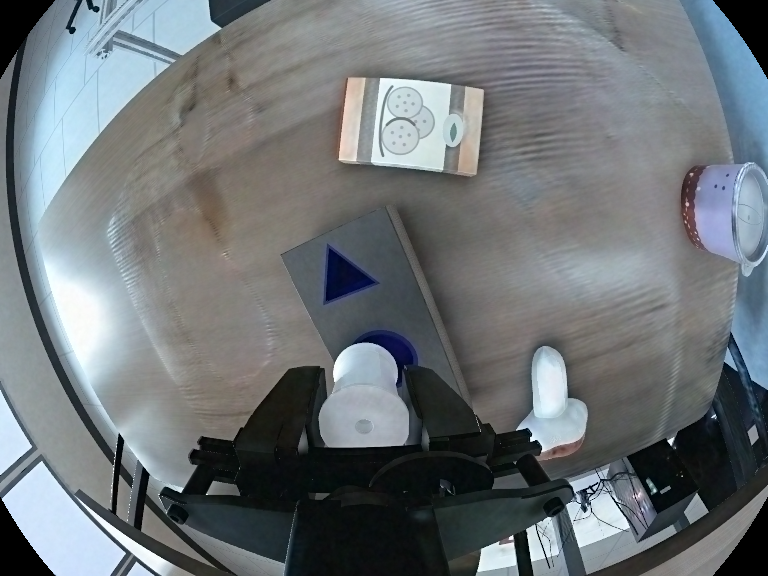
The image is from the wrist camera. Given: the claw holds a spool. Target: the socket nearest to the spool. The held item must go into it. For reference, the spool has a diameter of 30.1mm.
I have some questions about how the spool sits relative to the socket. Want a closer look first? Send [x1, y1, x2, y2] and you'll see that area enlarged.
[260, 290, 500, 530]
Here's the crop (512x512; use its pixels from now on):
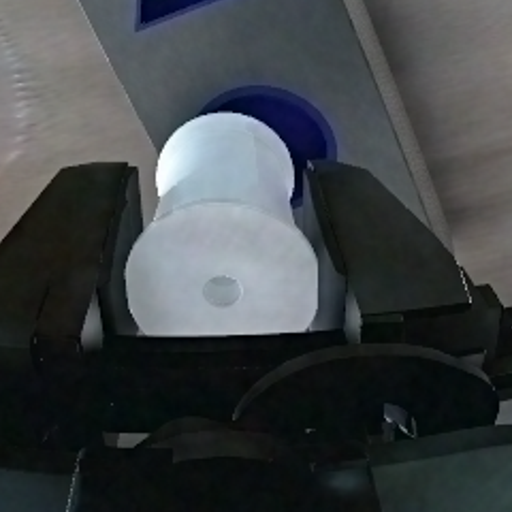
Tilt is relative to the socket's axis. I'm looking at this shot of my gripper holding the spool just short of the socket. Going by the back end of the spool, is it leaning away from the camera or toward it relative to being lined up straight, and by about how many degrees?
Toward the camera, 14°
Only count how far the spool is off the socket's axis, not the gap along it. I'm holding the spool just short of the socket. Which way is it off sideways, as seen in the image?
Left.
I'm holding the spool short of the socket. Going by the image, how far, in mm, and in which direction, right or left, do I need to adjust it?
6.5 mm, right
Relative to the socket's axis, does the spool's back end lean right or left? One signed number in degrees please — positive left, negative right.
-7
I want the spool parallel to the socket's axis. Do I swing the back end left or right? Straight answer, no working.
left
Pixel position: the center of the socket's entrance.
x=262, y=152
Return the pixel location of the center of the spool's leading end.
x=225, y=176
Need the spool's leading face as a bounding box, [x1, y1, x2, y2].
[157, 111, 293, 237]
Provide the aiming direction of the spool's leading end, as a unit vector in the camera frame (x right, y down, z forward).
[-0.05, -0.09, 0.99]
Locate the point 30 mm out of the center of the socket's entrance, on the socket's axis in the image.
x=242, y=229
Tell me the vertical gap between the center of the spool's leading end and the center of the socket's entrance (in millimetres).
11.9
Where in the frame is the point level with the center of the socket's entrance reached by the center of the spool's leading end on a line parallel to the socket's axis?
x=234, y=149
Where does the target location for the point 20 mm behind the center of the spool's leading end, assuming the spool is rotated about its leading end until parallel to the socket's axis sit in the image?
x=206, y=231
